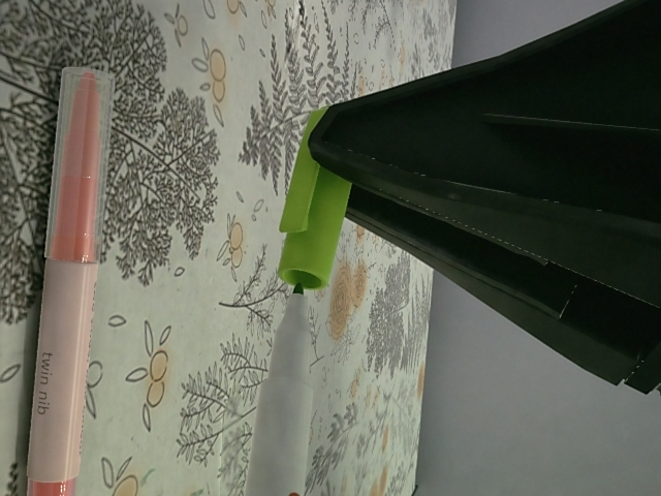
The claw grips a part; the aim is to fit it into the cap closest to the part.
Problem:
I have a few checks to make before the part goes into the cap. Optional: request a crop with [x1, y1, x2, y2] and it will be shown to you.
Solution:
[180, 220, 360, 400]
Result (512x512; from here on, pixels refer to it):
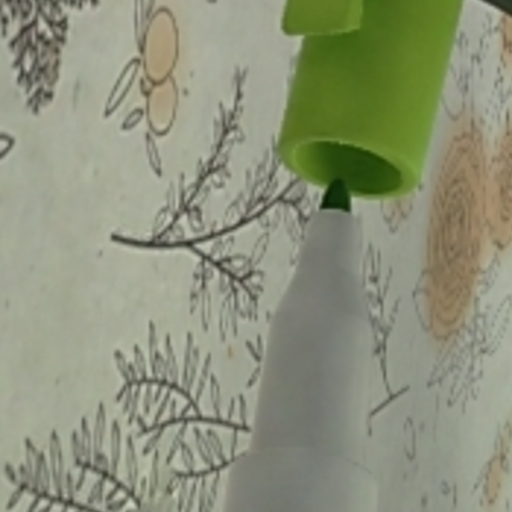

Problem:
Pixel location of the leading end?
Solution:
(339, 178)

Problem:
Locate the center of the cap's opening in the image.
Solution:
(347, 167)

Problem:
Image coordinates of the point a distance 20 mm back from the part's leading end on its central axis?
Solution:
(309, 429)

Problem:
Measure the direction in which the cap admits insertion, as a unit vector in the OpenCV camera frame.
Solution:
[0.21, -0.88, 0.42]

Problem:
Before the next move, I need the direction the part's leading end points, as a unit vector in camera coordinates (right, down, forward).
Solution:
[0.08, -0.82, 0.57]

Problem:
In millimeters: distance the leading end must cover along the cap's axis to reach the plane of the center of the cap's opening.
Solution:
1.6 mm

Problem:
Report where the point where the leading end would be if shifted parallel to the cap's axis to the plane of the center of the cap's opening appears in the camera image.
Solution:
(344, 158)

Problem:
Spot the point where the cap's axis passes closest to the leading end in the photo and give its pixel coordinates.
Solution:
(342, 186)

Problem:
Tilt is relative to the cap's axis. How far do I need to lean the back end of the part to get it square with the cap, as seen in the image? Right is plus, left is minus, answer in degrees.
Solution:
-6°

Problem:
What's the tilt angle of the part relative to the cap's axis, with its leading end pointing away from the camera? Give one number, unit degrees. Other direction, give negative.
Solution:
10

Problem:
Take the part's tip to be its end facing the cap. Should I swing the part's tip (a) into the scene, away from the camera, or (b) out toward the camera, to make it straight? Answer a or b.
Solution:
b
